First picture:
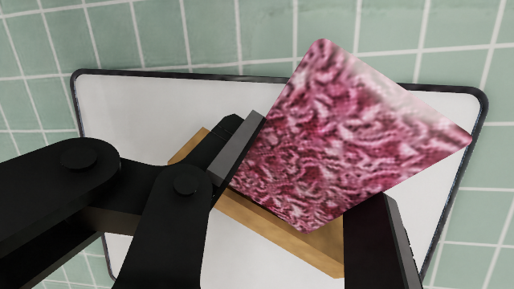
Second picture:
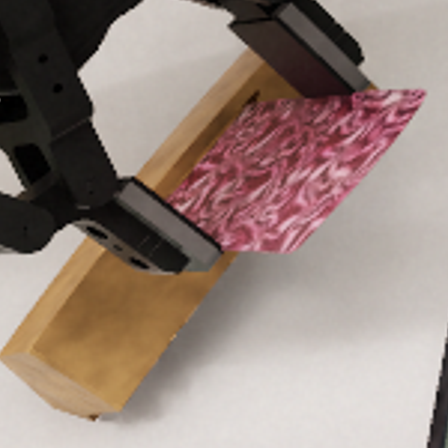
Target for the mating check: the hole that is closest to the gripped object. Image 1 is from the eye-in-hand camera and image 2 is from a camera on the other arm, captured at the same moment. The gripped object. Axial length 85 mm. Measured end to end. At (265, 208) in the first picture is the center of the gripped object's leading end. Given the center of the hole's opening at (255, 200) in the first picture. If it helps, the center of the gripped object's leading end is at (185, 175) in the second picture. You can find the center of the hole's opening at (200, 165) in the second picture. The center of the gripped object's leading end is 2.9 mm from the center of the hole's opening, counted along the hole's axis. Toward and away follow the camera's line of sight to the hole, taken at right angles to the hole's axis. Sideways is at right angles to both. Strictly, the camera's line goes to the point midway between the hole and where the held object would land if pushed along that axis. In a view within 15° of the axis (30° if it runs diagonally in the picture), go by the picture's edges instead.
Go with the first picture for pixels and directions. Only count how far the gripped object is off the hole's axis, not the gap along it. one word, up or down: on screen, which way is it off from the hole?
down

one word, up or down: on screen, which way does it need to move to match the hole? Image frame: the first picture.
up

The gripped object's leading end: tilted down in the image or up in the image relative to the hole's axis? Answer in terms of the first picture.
Down

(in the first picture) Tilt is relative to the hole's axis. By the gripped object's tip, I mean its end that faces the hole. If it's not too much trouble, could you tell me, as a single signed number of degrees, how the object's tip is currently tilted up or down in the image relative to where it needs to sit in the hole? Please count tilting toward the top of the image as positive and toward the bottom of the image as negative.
-4°
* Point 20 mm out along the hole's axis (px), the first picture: (268, 186)
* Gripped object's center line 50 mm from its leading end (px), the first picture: (320, 158)
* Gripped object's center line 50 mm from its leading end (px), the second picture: (284, 171)
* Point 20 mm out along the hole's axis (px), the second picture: (235, 156)
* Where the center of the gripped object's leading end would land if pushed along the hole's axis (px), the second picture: (180, 177)
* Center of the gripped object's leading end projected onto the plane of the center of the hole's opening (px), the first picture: (263, 209)

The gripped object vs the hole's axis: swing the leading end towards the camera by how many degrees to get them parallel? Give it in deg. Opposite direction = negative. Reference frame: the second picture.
-1
